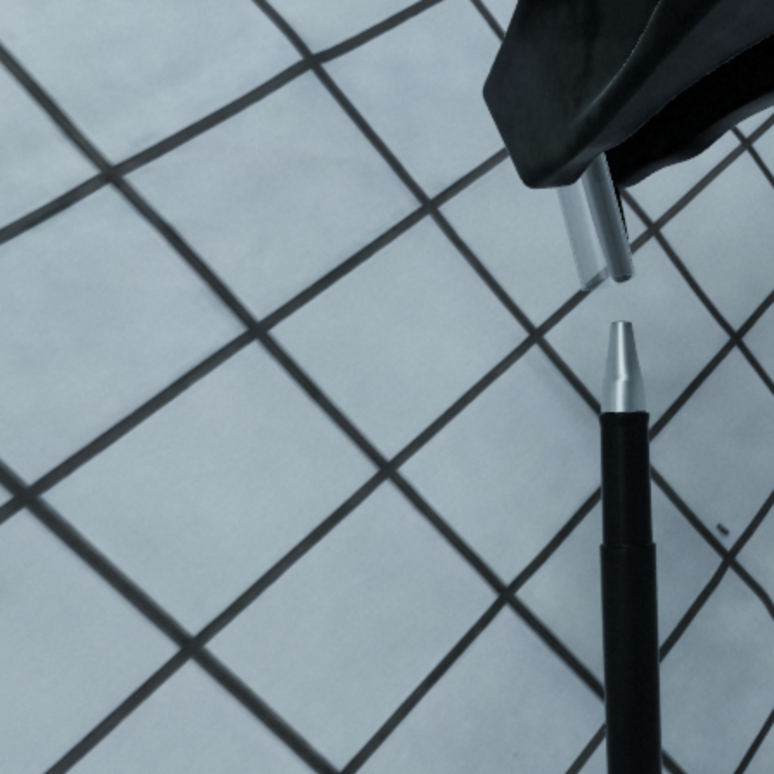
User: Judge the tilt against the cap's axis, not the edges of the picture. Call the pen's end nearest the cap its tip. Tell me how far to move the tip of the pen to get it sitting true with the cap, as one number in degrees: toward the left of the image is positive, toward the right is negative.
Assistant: 13°
